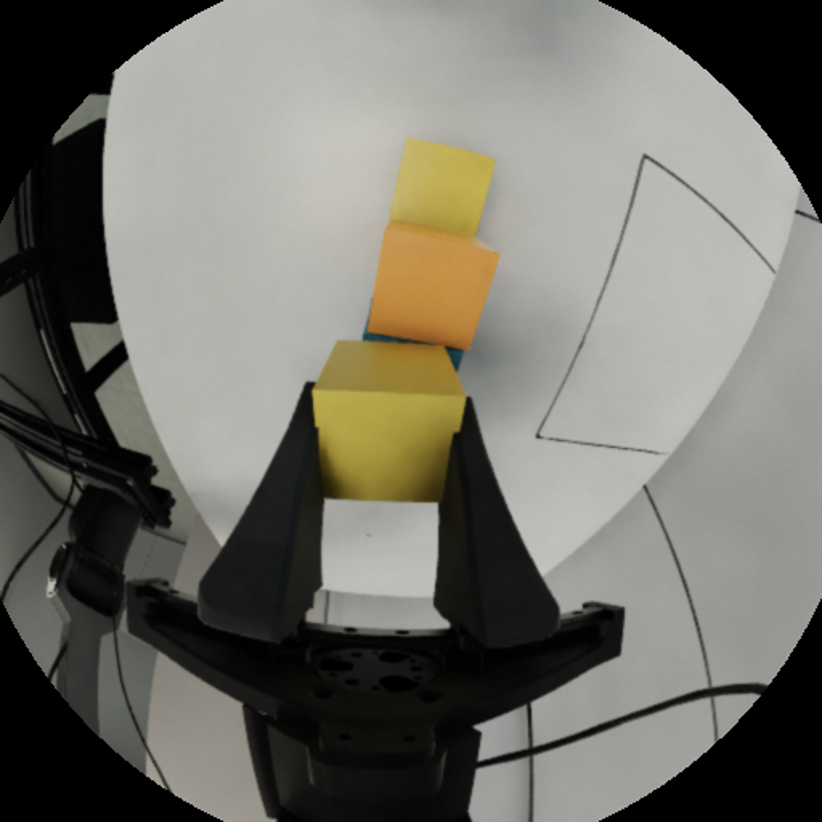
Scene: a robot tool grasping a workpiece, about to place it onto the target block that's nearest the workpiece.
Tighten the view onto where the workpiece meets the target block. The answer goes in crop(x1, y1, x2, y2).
crop(240, 240, 510, 510)
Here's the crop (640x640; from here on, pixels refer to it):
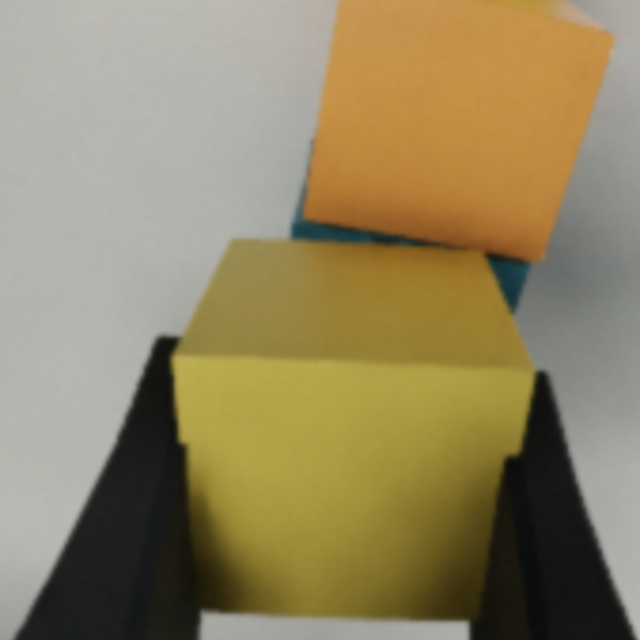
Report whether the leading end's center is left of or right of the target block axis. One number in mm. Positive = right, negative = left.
-6.5
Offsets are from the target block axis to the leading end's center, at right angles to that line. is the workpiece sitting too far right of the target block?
no
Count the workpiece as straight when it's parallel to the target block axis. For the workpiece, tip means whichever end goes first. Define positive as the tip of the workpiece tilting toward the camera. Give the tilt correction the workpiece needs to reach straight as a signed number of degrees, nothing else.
9
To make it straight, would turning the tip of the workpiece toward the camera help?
Yes
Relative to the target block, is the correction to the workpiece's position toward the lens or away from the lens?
Away from the lens
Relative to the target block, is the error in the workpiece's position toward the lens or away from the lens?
Toward the lens
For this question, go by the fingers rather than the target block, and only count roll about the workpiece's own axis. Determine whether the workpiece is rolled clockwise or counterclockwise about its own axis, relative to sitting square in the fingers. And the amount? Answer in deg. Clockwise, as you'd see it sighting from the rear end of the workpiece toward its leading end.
2° counterclockwise
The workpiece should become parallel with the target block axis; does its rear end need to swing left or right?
left
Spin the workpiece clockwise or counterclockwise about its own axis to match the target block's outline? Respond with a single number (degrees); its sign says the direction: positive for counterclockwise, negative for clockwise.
-7
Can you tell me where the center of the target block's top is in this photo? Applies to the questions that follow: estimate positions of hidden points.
[389, 342]
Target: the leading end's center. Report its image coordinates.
[351, 356]
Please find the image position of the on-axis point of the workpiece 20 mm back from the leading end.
[349, 420]
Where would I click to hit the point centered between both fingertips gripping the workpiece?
[353, 374]
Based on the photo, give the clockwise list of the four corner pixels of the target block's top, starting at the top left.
[290, 221], [532, 266], [470, 442], [265, 410]
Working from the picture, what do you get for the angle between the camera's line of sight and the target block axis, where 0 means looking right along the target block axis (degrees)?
35
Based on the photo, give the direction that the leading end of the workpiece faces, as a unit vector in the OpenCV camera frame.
[-0.05, -0.52, 0.85]
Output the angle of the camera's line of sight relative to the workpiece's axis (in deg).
27
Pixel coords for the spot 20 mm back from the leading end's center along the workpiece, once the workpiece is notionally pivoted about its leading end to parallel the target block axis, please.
[344, 437]
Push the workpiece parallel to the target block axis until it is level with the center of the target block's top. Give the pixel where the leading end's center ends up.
[353, 331]
